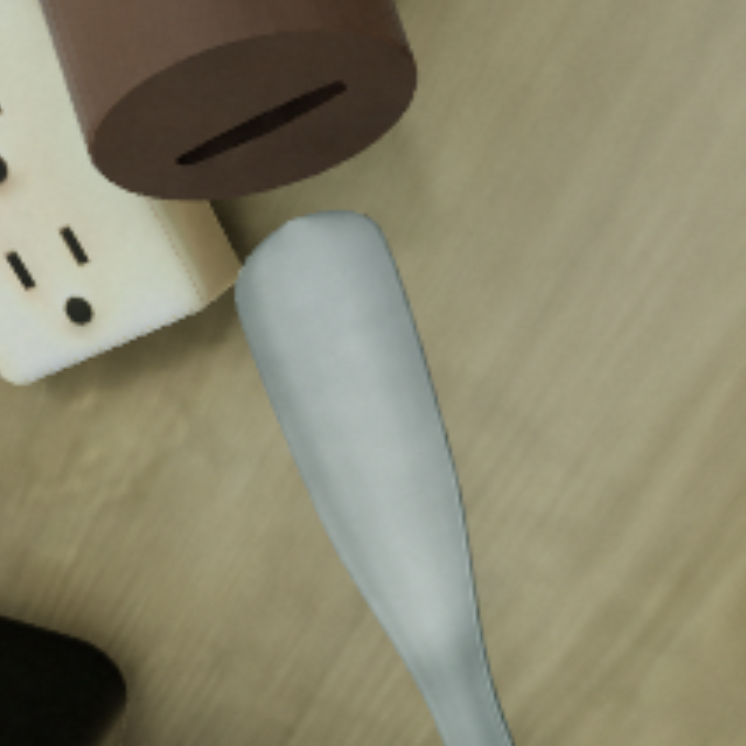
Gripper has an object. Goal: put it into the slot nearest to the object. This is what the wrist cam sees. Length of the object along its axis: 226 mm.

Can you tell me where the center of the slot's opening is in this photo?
(260, 125)
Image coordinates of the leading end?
(293, 221)
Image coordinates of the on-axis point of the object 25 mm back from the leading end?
(356, 400)
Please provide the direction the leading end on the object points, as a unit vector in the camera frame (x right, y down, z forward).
[-0.34, -0.94, 0.08]
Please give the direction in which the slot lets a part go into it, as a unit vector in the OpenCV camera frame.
[-0.32, -0.95, 0.05]
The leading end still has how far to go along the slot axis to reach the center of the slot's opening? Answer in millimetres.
15.4 mm
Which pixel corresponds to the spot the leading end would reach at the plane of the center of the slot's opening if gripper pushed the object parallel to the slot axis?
(256, 112)
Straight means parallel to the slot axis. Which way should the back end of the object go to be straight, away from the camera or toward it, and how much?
Away from the camera, 2 degrees.
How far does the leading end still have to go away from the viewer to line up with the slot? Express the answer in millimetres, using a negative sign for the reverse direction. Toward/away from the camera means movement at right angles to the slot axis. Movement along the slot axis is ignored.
+4.1
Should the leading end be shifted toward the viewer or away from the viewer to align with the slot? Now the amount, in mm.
4.1 mm away
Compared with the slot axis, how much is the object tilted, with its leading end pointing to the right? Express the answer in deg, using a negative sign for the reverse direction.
-1
